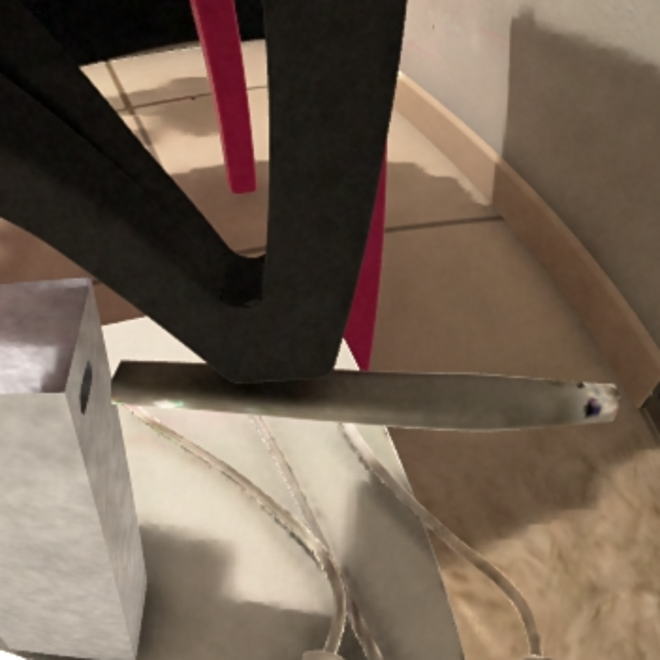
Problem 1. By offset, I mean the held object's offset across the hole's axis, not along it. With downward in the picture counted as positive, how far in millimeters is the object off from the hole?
-0.7 mm
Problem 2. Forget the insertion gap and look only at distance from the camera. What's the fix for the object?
Move it toward the camera.
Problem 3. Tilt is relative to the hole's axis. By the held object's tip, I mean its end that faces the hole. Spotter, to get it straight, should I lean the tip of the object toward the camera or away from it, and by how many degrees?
Toward the camera, 4°
